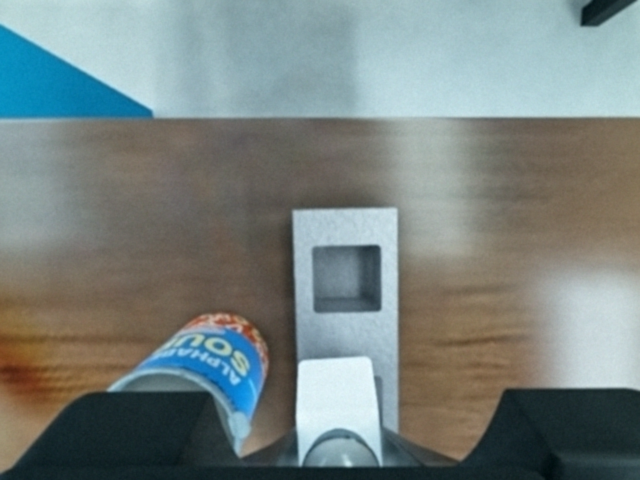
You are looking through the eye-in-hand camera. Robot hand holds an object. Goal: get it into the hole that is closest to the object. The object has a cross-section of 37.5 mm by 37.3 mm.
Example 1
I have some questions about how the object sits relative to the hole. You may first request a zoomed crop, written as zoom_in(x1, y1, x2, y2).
zoom_in(200, 230, 450, 480)
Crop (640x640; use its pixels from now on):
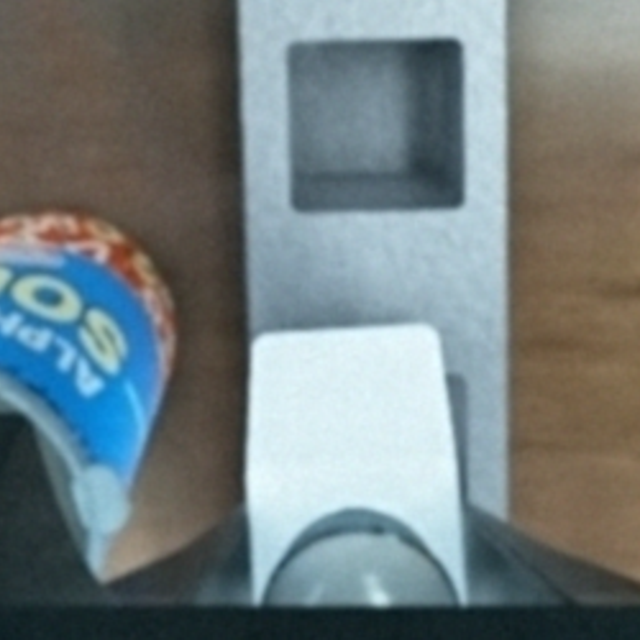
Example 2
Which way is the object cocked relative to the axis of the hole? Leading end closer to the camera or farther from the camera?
Farther
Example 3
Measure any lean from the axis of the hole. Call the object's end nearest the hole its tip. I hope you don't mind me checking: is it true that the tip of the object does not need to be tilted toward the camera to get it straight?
No
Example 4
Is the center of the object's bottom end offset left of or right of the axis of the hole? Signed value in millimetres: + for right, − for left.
-6.1
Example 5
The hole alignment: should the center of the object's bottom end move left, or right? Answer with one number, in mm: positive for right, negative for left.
6.1
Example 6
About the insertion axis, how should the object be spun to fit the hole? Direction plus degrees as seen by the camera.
CW 2.6°
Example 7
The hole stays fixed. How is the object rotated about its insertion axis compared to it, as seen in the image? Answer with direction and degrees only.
counterclockwise 2.6 degrees
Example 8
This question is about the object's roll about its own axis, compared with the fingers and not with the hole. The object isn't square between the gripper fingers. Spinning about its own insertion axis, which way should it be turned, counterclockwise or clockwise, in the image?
clockwise
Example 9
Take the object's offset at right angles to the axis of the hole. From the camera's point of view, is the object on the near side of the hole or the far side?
The near side.
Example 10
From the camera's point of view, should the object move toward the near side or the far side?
Toward the far side.
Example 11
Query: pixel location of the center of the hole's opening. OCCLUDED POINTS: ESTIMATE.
[382, 455]
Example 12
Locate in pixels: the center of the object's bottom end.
[350, 419]
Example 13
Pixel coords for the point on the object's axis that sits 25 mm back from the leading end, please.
[353, 478]
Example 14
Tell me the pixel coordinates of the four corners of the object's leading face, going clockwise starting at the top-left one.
[254, 334], [433, 323], [447, 505], [266, 515]
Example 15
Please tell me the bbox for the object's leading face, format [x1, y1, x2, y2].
[254, 323, 447, 515]
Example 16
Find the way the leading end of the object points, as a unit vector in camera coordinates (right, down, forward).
[0.03, 0.04, 1.00]
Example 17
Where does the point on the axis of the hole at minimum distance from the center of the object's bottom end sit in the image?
[387, 501]
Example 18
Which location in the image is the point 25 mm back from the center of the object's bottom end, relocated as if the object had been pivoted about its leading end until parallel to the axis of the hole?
[355, 496]
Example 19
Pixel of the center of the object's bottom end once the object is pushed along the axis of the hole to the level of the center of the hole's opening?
[347, 379]
